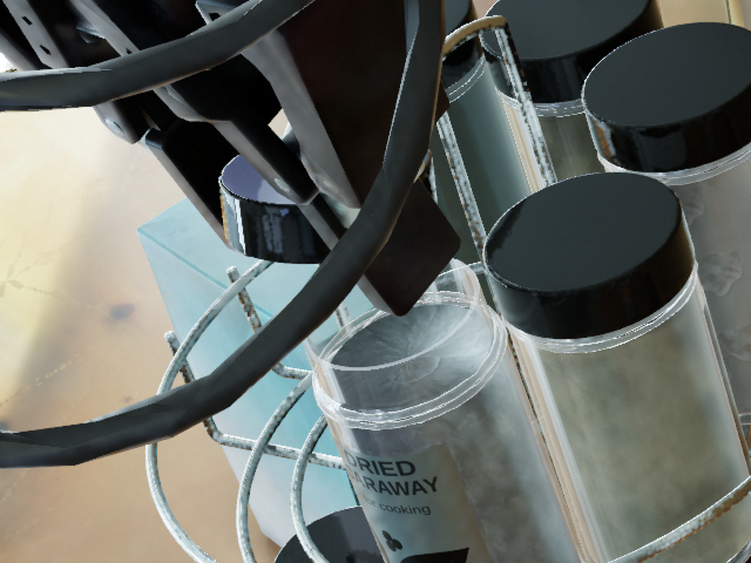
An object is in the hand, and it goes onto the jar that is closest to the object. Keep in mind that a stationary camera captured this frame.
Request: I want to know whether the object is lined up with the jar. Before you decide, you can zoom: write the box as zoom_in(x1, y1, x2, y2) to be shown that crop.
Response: zoom_in(140, 90, 550, 500)
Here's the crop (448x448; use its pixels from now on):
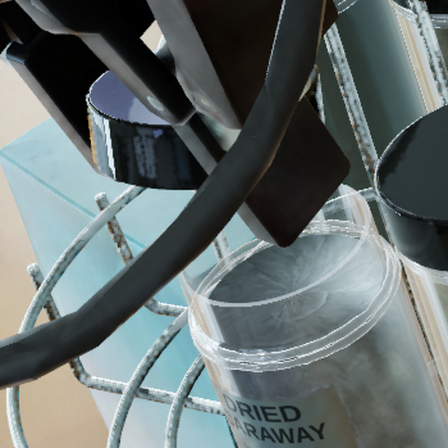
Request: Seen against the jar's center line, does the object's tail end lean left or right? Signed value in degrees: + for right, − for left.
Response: 13
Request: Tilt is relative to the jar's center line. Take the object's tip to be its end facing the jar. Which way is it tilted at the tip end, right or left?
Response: left
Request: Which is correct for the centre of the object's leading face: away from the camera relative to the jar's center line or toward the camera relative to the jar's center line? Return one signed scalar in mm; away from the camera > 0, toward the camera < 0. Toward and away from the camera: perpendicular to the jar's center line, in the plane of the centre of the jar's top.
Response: -5.4
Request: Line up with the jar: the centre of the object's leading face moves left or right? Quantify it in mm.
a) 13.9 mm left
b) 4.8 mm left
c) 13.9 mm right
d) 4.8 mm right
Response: d
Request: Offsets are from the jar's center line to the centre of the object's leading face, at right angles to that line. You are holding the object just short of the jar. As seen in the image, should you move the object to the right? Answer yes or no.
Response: Yes
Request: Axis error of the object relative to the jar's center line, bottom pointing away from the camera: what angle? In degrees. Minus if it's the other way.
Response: -9
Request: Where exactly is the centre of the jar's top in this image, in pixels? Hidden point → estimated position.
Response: [273, 241]
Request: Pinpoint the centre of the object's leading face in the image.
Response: [209, 144]
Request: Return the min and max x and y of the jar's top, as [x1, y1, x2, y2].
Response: [176, 178, 371, 306]
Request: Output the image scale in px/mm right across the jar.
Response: 5.1
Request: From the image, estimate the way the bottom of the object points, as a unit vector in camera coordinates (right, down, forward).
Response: [0.10, 0.91, 0.39]
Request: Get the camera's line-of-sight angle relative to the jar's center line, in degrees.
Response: 57°
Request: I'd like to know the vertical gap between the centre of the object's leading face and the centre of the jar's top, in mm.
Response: 29.1 mm
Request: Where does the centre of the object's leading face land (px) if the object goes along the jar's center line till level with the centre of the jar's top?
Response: [255, 264]
